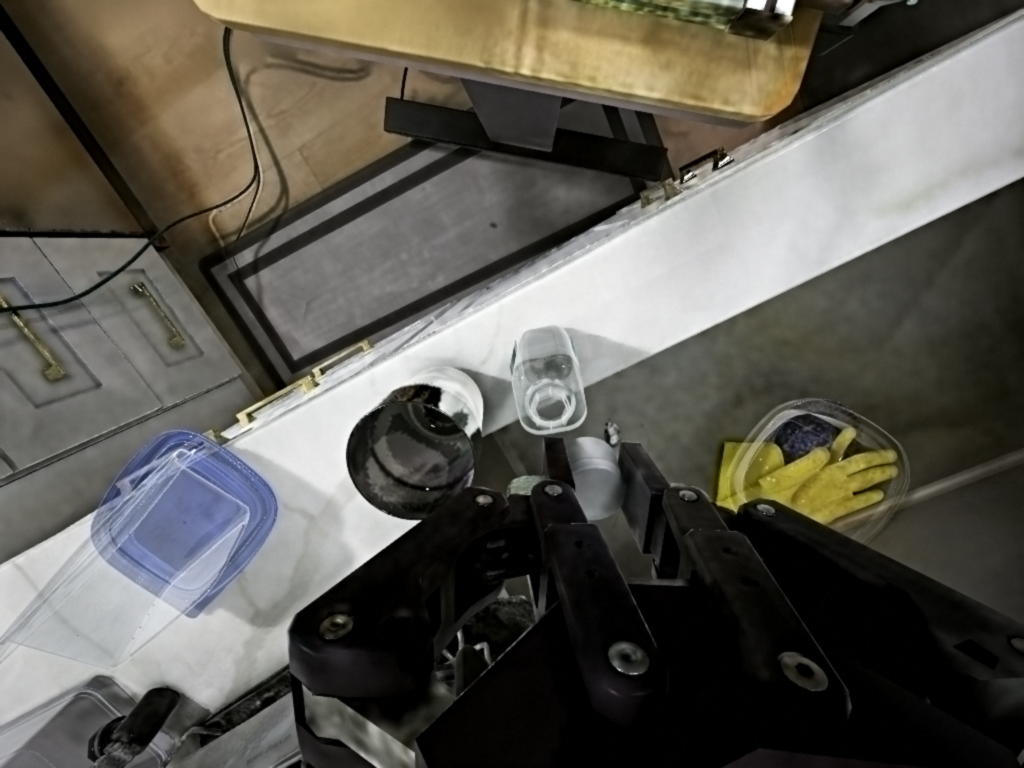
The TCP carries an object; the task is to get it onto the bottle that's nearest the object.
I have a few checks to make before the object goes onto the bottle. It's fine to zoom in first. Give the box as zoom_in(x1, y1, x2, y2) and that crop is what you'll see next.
zoom_in(480, 360, 650, 530)
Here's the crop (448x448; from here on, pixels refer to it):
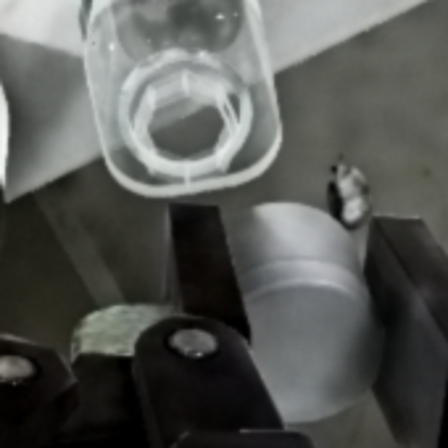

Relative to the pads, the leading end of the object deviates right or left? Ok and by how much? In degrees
0 degrees

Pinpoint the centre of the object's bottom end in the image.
(276, 269)

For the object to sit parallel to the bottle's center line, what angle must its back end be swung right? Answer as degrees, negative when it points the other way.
-1

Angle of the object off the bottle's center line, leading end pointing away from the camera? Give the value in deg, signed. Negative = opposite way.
-10

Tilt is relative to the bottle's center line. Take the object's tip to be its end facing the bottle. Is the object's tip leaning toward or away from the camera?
It's leaning toward the camera.

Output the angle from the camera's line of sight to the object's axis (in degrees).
37

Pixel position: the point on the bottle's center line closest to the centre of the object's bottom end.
(195, 234)

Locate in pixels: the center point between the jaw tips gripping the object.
(282, 270)

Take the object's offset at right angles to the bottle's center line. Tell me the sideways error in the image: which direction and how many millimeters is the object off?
Right, 10.5 mm

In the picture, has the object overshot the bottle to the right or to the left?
It has overshot to the right.

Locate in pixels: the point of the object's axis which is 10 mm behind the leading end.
(286, 313)

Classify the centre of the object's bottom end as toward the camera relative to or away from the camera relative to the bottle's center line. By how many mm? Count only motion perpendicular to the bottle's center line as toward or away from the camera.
7.3 mm away

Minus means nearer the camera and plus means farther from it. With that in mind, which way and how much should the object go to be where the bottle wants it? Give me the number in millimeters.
-7.3 mm

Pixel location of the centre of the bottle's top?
(186, 139)

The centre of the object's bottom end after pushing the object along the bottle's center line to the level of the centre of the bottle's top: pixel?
(253, 169)
